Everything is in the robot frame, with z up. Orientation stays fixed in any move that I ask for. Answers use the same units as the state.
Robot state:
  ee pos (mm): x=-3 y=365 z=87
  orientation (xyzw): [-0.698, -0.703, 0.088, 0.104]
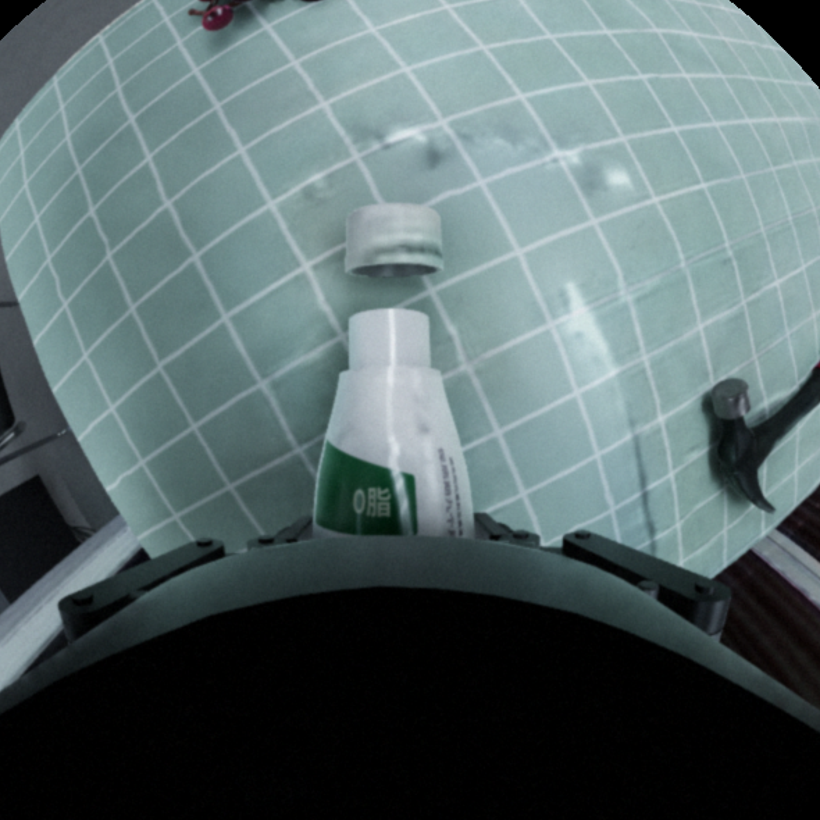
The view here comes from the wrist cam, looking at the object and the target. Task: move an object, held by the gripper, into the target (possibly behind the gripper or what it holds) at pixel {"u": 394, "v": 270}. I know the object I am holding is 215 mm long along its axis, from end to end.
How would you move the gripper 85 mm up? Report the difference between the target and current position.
x=0 y=0 z=85
